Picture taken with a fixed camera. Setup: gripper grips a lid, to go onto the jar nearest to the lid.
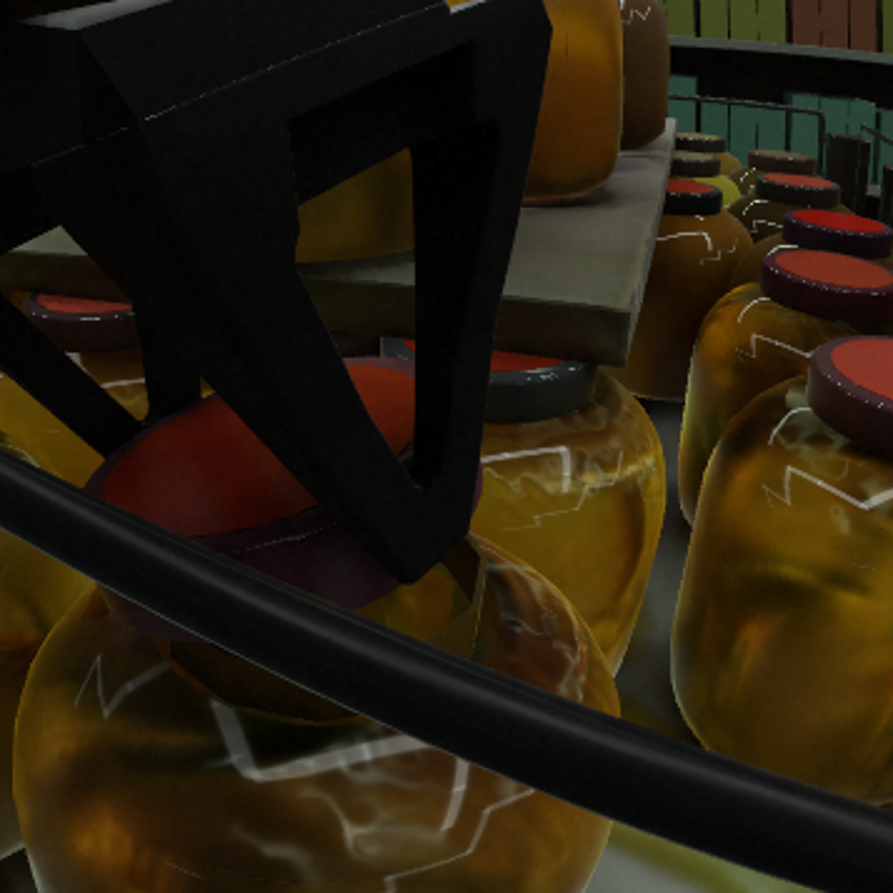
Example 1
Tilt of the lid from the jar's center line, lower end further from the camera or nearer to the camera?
Nearer

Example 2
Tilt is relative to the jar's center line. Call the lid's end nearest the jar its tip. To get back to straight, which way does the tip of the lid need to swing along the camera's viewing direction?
Away from the camera

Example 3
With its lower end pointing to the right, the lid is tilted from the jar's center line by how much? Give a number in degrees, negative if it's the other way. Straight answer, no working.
16

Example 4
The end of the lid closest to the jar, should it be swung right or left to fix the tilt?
It should be swung left.
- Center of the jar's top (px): (321, 560)
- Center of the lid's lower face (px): (286, 513)
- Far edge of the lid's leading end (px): (289, 431)
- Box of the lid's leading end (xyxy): [100, 417, 483, 642]
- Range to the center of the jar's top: 16.1 cm
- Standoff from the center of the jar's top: 0.011 m
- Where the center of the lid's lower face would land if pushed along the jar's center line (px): (286, 563)
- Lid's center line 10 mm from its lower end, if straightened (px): (285, 464)
